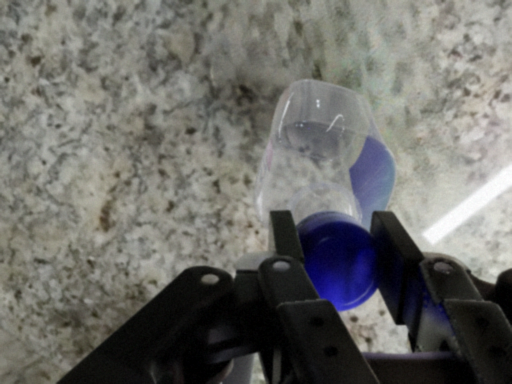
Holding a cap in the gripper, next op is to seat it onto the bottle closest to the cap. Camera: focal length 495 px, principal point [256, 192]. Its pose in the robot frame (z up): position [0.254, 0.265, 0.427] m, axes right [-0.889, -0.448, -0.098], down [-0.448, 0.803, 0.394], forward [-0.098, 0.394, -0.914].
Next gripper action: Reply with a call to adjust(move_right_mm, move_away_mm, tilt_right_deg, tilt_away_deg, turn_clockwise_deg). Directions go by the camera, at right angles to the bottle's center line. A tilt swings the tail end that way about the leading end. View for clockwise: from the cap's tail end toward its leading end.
adjust(-1.2, 5.3, -9, 14, 0)
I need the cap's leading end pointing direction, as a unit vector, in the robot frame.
[0.01, 0.28, -0.96]
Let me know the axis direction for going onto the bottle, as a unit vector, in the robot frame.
[0.00, 0.00, -1.00]
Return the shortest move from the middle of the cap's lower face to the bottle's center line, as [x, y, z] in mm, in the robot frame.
[-1.9, 5.1, 0.0]
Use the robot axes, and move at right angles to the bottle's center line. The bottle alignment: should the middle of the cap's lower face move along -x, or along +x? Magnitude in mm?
-x, 1.9 mm
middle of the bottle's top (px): [324, 239]
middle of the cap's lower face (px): [328, 252]
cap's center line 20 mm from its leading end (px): [340, 270]
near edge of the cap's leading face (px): [323, 210]
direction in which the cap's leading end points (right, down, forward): [-0.04, -0.15, 0.99]
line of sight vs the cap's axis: 19°
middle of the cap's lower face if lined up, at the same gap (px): [325, 266]
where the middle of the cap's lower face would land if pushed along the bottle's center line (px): [326, 227]
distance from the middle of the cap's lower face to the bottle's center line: 5.4 mm
